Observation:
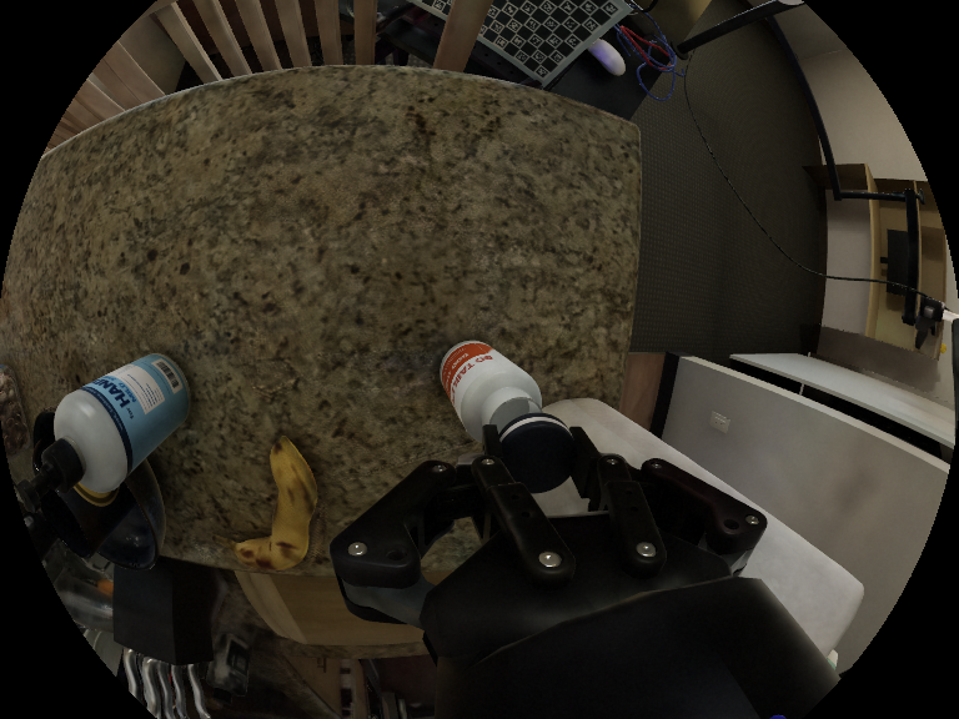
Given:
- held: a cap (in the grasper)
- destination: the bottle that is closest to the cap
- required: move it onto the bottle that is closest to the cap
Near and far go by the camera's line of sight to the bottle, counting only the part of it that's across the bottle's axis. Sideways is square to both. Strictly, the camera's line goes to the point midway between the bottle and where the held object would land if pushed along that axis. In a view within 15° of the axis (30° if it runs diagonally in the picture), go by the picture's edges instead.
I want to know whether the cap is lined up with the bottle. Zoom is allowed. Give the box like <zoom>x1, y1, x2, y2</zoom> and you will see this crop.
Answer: <zoom>470, 380, 600, 510</zoom>
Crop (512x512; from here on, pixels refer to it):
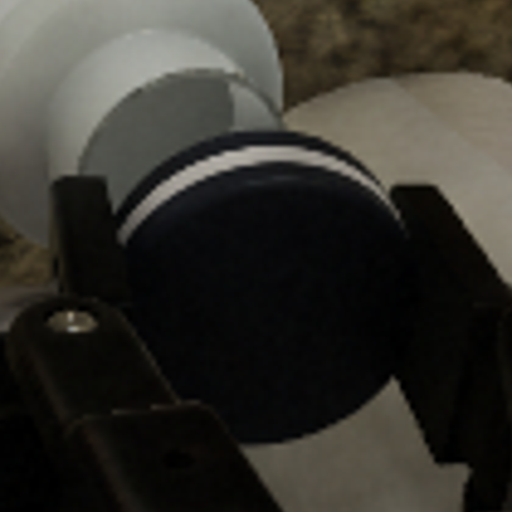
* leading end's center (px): (251, 264)
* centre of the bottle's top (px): (185, 176)
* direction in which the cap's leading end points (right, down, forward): [-0.01, -0.27, 0.96]
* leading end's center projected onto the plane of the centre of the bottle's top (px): (211, 218)

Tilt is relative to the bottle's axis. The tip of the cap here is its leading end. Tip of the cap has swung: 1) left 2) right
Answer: 2

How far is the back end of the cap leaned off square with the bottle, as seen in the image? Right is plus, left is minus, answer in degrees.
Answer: -12°

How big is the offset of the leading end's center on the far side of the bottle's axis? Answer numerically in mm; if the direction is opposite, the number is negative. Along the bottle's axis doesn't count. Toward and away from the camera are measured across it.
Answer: 8.2

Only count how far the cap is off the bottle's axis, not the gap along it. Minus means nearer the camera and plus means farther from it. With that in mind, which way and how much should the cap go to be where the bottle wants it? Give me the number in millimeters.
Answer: -8.2 mm
